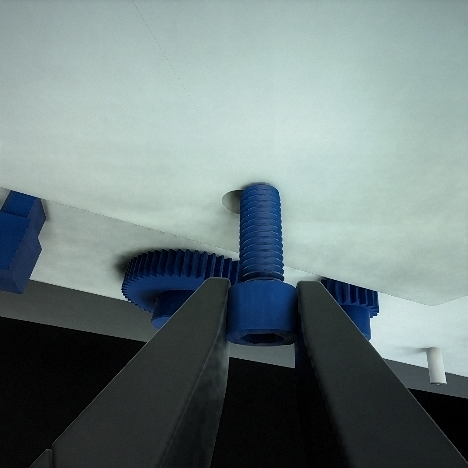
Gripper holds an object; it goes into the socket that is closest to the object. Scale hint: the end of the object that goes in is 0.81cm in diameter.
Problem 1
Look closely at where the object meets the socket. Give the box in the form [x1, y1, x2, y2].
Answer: [120, 110, 380, 370]
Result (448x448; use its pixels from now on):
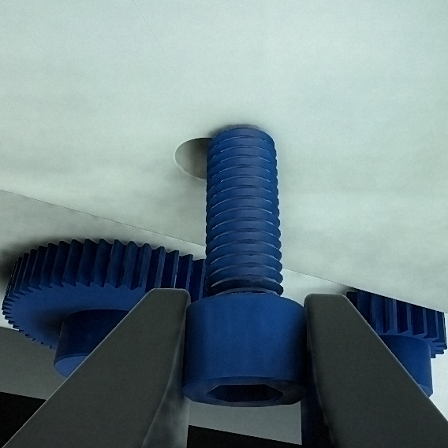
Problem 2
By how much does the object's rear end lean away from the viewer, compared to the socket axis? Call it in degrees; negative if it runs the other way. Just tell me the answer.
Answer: 1
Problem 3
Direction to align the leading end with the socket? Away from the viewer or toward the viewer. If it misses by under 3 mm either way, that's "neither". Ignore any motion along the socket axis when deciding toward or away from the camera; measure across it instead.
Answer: Away
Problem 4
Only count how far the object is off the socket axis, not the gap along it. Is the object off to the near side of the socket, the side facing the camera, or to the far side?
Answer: near
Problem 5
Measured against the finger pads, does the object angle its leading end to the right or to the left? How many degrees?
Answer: Left, 3 deg
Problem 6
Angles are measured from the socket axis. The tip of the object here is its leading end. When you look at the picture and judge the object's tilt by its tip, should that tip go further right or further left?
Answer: The tip should go further right.
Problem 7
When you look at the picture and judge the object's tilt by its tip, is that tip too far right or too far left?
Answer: The tip is too far left.
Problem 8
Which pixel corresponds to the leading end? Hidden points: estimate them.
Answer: (241,148)
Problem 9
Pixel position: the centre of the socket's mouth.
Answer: (211,160)
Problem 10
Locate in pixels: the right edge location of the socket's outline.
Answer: (247,164)
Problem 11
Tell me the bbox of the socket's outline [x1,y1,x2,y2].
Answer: [175, 139, 247, 180]
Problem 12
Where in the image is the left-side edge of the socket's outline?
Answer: (175,156)
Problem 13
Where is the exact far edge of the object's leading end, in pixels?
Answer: (238,167)
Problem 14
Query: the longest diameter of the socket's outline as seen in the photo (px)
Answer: 73 px
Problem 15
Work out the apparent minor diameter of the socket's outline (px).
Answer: 41 px
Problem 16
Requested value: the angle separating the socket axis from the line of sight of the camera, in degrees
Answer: 55 deg
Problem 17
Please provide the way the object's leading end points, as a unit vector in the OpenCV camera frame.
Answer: [0.02, -0.88, 0.48]
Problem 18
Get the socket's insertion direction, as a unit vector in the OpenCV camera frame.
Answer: [0.12, -0.86, 0.49]
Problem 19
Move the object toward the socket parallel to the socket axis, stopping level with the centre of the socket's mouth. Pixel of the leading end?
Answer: (242,141)
